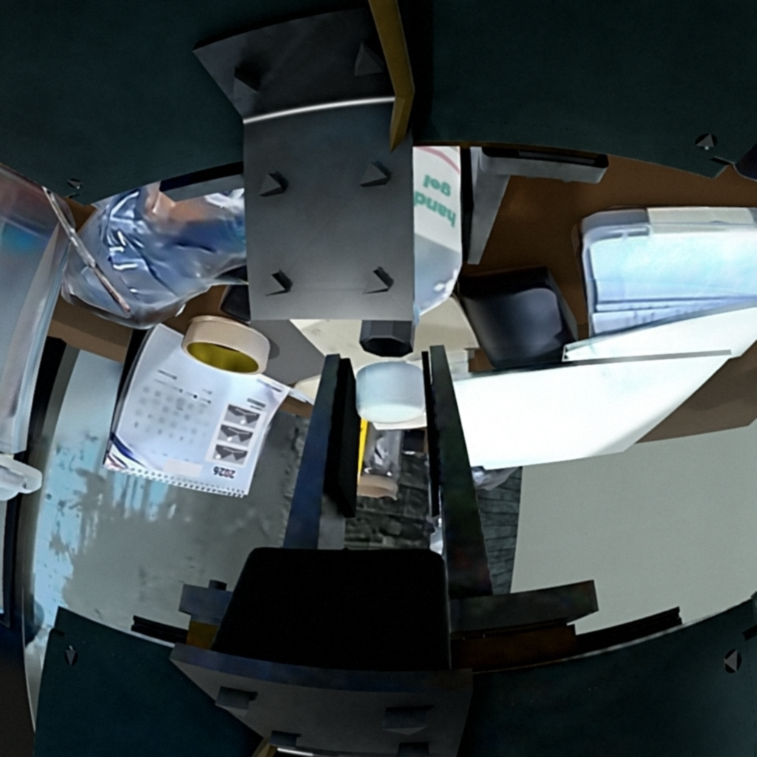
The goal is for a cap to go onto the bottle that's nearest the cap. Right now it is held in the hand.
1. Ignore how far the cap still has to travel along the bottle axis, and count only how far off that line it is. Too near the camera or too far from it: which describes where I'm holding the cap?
Too far from it.
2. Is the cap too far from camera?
Yes
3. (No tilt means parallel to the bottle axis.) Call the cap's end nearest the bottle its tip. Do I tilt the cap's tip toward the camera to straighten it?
Yes.
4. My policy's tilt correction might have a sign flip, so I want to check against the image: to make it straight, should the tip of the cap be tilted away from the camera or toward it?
The tip should be tilted toward the camera.
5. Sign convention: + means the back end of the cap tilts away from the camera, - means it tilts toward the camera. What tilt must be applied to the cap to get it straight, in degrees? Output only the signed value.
+4.6
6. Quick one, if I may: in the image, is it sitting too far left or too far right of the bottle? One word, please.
right
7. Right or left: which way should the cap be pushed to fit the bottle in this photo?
It should be pushed to the left.
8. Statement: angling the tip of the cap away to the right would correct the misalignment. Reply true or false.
true
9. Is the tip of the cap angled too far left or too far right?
Too far left
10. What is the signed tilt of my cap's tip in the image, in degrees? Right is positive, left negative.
-6.9°
